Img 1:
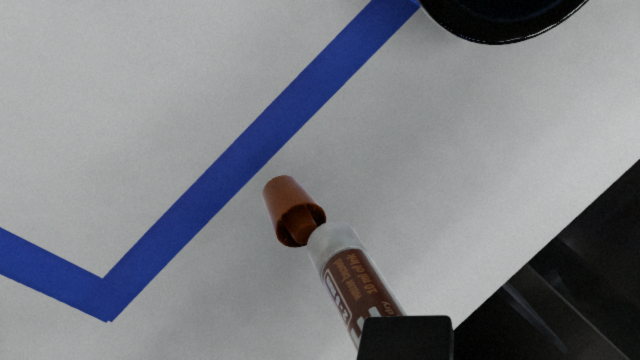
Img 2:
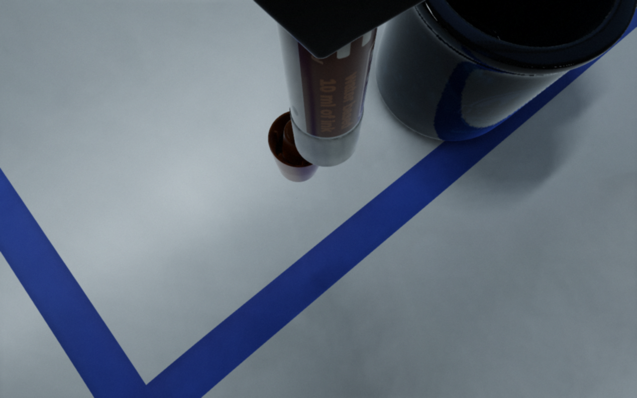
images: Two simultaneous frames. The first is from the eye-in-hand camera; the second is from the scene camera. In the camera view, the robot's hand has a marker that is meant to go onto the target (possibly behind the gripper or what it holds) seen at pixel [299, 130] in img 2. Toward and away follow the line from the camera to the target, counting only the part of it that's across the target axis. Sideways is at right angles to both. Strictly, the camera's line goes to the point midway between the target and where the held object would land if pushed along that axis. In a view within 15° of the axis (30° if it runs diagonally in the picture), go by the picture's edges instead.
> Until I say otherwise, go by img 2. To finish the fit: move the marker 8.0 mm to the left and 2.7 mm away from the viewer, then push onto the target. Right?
No. Swing the marker's rear end 5° to the right and 4° toward the viewer, pivoting on its leading end. Then make that move, and push it straight on.
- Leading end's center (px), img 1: [331, 242]
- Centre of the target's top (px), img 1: [307, 234]
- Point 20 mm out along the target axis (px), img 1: [329, 271]
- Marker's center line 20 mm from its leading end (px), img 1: [351, 277]
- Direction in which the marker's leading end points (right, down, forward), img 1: [-0.29, -0.45, 0.85]
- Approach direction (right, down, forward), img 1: [-0.36, -0.50, 0.79]
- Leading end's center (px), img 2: [326, 137]
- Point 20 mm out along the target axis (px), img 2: [299, 95]
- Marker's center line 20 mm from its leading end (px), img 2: [326, 97]
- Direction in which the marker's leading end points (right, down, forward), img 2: [0.02, 0.31, 0.95]
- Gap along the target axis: 3.1 mm
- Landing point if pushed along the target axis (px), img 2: [325, 142]
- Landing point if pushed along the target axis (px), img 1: [328, 237]

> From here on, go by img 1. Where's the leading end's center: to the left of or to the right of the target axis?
Right

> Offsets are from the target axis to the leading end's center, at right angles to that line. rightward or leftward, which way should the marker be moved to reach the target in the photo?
leftward
